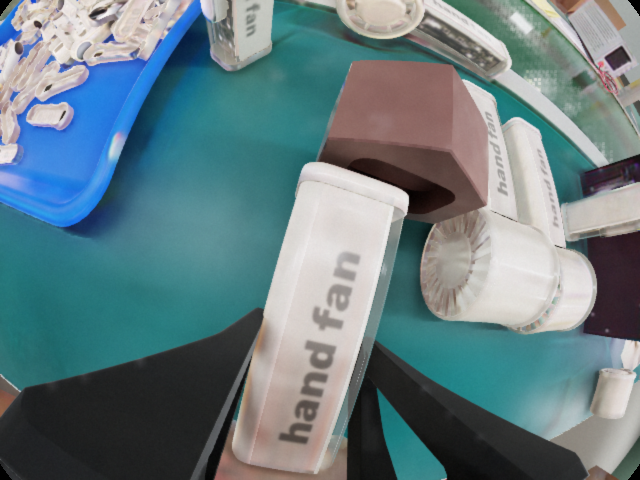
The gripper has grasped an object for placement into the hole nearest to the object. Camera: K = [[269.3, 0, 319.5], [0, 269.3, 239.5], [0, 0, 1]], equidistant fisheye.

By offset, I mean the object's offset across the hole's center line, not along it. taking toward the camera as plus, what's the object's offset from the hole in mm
-2.1 mm
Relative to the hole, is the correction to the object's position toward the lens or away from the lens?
Toward the lens
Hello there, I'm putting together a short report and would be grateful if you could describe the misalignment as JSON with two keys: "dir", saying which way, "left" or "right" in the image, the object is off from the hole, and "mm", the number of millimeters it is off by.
{"dir": "left", "mm": 15.0}
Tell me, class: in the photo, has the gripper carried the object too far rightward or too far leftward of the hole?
It has carried it too far leftward.
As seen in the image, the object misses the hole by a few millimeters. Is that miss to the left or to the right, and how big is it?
To the left, 15.0 mm
